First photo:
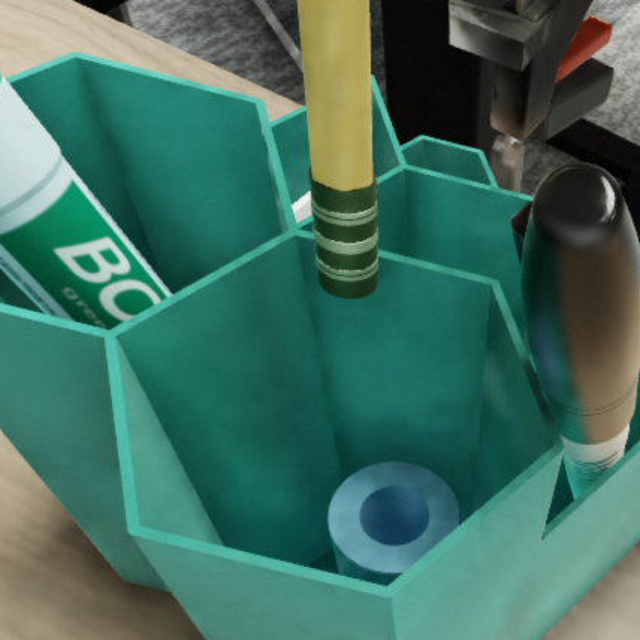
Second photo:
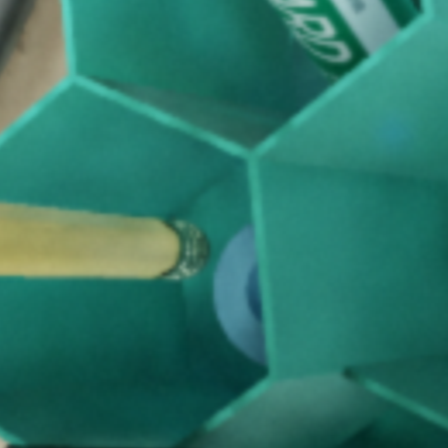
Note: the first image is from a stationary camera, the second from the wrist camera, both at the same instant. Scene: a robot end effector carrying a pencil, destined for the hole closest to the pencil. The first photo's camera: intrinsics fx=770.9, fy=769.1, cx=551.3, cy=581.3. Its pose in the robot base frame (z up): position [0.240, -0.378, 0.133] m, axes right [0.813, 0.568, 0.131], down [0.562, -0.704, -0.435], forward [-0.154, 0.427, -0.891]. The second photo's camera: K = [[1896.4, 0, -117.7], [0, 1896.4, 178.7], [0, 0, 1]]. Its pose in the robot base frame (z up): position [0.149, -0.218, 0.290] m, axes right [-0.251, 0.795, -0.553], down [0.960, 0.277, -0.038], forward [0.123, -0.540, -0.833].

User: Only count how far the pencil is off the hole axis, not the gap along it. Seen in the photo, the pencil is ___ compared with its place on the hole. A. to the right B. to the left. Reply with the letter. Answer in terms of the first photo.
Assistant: B
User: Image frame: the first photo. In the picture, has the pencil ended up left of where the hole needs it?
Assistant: Yes
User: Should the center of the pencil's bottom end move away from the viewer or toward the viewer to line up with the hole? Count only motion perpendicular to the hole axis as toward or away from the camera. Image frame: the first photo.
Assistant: Toward
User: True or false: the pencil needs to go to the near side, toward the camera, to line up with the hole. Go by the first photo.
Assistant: True
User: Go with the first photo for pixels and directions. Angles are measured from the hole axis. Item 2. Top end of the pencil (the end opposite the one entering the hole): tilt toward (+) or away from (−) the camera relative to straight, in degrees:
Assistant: -8°
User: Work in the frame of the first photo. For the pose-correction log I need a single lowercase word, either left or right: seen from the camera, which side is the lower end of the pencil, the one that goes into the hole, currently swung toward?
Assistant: left
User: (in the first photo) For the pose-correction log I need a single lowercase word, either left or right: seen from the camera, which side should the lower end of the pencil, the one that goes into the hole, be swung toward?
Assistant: right
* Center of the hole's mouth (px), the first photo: (394, 515)
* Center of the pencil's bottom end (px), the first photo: (348, 282)
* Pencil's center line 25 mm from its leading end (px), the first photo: (337, 79)
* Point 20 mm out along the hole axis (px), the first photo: (388, 453)
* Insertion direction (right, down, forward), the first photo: [-0.13, 0.43, 0.89]
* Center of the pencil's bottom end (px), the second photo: (182, 250)
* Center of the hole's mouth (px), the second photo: (284, 291)
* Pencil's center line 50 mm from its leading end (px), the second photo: (60, 242)
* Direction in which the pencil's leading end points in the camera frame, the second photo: [0.41, 0.05, 0.91]
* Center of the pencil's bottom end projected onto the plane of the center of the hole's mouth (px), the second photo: (315, 252)
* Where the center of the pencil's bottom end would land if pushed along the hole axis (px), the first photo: (375, 483)
